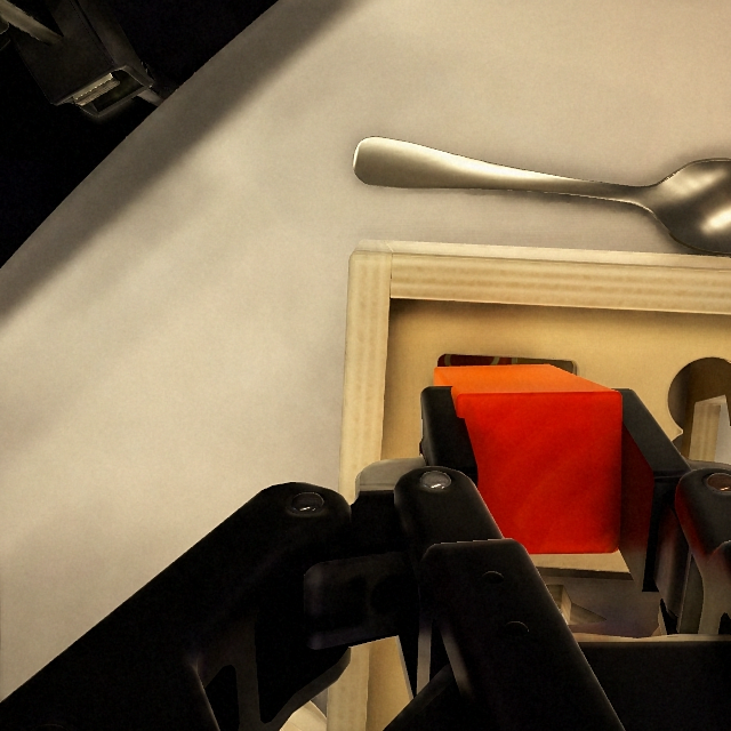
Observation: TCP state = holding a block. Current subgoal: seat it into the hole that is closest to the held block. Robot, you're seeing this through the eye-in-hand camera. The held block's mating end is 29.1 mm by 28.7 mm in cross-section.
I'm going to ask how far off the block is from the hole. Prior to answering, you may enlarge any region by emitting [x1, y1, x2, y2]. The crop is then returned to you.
[330, 280, 660, 610]
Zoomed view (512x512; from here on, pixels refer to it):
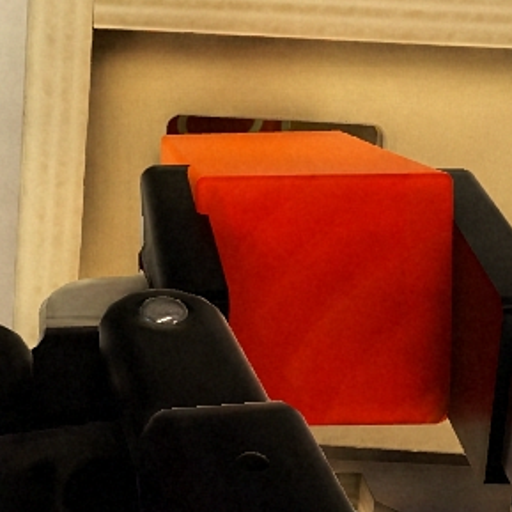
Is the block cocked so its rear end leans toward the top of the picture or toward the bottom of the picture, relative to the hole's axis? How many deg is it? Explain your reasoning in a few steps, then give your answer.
Leading end at x=253, y=223
50 mm back along its center line: x=309, y=284
If it were straight, that would be at x=311, y=318
The difference has a component of 34.3 px toward the top of the picture
At about 8.05 px/mm, that's 34.3 / 8.05 = 4.3 mm
Its rear end leans asin(4.3 / 50) = 5° that way, so its leading end points toward the bottom of the picture
So: 5° up
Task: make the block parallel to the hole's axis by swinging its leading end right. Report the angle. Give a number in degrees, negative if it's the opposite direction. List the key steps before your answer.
Leading end at x=253, y=223
50 mm back along its center line: x=309, y=284
If it were straight, that would be at x=311, y=318
The difference has a component of 2.4 px left
At about 8.34 px/mm, that's 2.4 / 8.34 = 0.3 mm
Its rear end leans asin(0.3 / 50) = 0° that way
So: 0
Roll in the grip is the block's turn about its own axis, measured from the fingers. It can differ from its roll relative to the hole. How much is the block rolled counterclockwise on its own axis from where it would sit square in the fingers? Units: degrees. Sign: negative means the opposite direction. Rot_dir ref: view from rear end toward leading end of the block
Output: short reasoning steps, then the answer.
Across its leading end, its midline runs from x=162, y=226 to x=345, y=220
Square in the fingers, that would run from x=162, y=223 to x=345, y=223
So it's rolled about 2° counterclockwise
So: 2
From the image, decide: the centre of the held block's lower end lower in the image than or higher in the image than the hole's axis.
higher
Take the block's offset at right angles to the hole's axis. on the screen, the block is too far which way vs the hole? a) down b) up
b
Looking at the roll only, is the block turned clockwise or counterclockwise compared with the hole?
counterclockwise
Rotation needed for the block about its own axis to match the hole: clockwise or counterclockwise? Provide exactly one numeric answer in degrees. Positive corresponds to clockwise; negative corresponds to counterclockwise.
5
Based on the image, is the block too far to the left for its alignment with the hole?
Yes
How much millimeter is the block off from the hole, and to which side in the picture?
3.2 mm to the left
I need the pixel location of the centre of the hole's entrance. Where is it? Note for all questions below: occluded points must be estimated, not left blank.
x=267, y=226
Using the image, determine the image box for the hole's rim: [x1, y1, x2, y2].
[153, 113, 384, 335]
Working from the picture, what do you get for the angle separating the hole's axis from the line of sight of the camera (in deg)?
16
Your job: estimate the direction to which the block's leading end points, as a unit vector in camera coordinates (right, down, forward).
[0.01, -0.08, 1.00]
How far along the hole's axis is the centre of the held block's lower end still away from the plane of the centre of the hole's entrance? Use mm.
6.5 mm
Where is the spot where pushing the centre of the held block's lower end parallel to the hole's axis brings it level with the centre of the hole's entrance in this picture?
x=248, y=214
